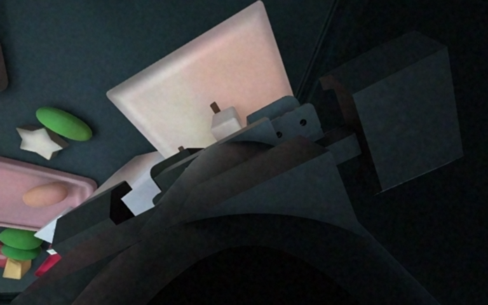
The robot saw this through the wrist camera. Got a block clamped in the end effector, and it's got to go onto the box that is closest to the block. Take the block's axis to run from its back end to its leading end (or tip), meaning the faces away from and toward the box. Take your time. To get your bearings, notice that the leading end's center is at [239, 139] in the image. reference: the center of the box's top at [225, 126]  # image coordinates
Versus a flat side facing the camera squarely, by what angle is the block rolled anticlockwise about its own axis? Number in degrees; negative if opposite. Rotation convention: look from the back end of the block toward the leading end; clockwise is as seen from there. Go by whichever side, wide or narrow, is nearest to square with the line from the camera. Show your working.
Across its leading end, its midline runs from [229, 144] to [249, 134]
Square to the camera, that would run from [228, 142] to [249, 136]
So it's rolled about 13° anticlockwise
So: +13

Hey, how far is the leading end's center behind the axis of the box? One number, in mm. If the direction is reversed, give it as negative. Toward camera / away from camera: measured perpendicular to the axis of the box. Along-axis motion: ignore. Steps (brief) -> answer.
Leading end at [239, 139], box at [225, 126]
Gap along the axis ≈ 5.6 mm
Pushed straight on, it lands at [238, 137]
Its miss has a component of 12.7 px away from the viewer
Scale that way ≈ 0.88 px/mm
Offset = 12.7 / 0.88 = 14.4 mm
So: +14.4

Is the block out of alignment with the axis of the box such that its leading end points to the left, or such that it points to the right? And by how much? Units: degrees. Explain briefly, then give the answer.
Leading end at [239, 139]
10 mm back along its center line: [240, 143]
If it were straight, that would be at [240, 143]
The difference has a component of 0.0 px to the right
At about 1.0 px/mm, that's 0.0 / 1.0 = 0.0 mm
Its back end leans asin(0.0 / 10) = 0° that way
So: 0°

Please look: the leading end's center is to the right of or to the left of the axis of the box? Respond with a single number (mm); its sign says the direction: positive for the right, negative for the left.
+11.0
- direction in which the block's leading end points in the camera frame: [-0.15, -0.51, 0.85]
